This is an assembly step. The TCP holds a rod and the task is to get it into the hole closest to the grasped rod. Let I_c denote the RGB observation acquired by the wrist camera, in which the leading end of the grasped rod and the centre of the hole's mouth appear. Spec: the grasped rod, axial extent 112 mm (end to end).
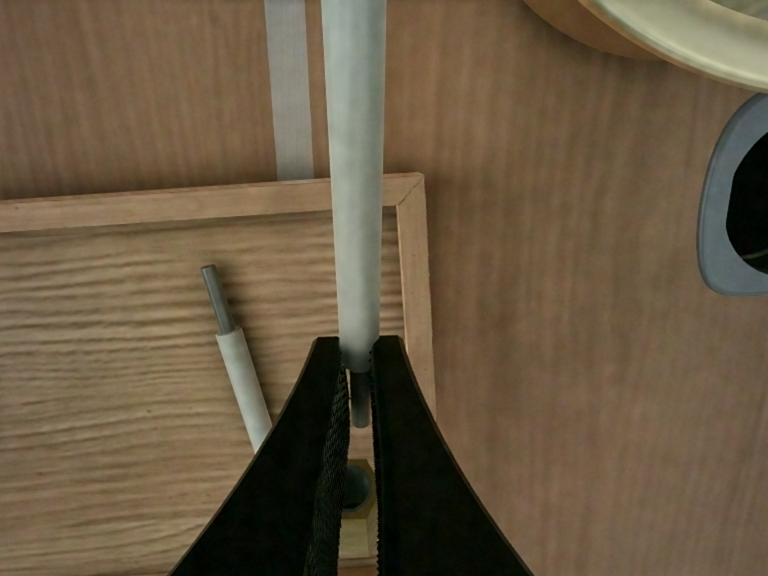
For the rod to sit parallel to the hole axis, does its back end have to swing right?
no
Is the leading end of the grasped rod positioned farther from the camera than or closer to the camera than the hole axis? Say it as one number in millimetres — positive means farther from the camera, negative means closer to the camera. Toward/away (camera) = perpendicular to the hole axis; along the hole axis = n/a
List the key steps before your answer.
Leading end at (360, 420), hole at (349, 488)
Gap along the axis ≈ 17.7 mm
Pushed straight in, it lands at (362, 450)
Its miss has a component of 35.8 px farther from the camera
Scale that way ≈ 3.8 px/mm
Offset = 35.8 / 3.8 = 9.4 mm
So: 9.4
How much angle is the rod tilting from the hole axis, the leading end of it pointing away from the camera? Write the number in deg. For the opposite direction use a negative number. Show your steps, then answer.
Leading end at (360, 420)
50 mm back along its center line: (358, 249)
If it were straight, that would be at (352, 282)
The difference has a component of 35.3 px farther from the camera
At about 4.27 px/mm, that's 35.3 / 4.27 = 8.3 mm
Its back end leans asin(8.3 / 50) = 10° that way, so its leading end points closer to the camera
So: -10
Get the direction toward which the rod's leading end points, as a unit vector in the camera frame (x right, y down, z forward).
[-0.02, 0.78, 0.63]
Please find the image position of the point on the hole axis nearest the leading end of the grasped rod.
(345, 461)
